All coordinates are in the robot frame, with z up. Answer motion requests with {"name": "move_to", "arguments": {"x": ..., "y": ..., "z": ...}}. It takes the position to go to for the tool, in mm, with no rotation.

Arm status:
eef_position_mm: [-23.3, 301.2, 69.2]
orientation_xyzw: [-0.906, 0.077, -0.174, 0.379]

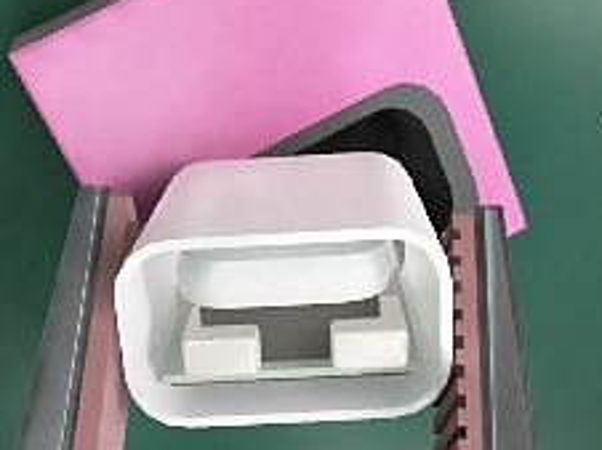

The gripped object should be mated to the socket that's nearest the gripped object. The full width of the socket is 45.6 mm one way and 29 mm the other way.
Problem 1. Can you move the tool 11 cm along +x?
{"name": "move_to", "arguments": {"x": 86.7, "y": 301.2, "z": 69.2}}
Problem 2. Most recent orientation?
[-0.906, 0.077, -0.174, 0.379]
